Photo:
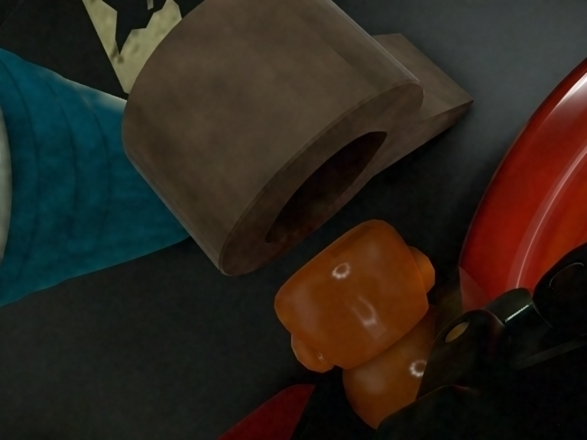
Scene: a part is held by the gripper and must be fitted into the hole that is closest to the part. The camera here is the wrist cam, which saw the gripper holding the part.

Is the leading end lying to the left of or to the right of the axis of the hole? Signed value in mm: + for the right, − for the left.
-12.6

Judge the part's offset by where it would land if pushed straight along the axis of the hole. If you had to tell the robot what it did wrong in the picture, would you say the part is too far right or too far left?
I'd say it's too far left.

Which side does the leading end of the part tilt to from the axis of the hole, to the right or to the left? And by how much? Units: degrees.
4° right

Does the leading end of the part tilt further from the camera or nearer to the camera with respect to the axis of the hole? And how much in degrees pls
6° nearer
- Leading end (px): (318, 253)
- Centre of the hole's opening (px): (326, 188)
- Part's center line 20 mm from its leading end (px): (369, 317)
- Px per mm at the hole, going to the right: 3.9
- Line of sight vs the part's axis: 87°
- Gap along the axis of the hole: 11.2 mm
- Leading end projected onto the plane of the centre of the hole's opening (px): (289, 221)
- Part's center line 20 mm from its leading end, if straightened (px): (374, 315)
